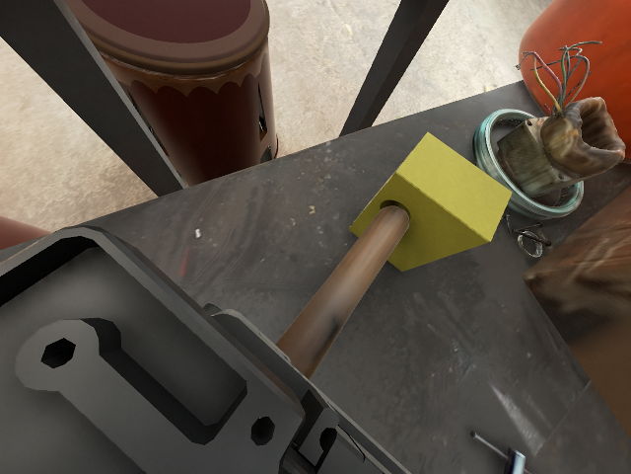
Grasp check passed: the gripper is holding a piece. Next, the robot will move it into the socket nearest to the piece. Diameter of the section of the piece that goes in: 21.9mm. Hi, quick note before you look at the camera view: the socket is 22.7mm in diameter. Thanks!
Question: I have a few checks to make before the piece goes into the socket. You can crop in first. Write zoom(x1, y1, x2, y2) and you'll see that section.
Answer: zoom(330, 150, 470, 290)
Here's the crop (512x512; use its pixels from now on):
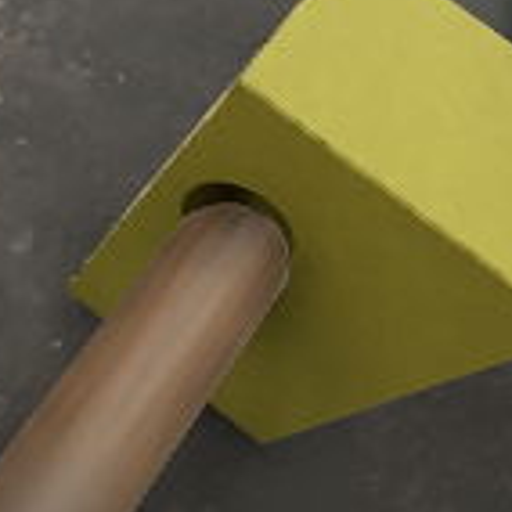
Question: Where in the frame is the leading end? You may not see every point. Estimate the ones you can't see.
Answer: (242, 238)
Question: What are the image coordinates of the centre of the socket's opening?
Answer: (235, 228)
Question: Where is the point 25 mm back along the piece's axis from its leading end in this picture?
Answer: (179, 325)
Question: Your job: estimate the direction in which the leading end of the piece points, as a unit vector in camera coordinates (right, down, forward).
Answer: [0.61, -0.66, 0.44]
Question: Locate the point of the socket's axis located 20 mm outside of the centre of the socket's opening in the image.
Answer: (183, 301)
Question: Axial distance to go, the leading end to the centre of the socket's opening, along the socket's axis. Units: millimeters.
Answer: 1 mm
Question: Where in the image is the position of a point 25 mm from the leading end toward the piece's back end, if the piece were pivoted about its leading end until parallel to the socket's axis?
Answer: (176, 332)
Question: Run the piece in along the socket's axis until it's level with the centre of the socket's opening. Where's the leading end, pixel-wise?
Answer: (245, 234)
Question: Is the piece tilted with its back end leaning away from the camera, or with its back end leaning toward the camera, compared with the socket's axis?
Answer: Toward
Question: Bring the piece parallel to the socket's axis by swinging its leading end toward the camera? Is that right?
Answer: Yes
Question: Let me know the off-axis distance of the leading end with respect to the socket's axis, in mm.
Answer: 2
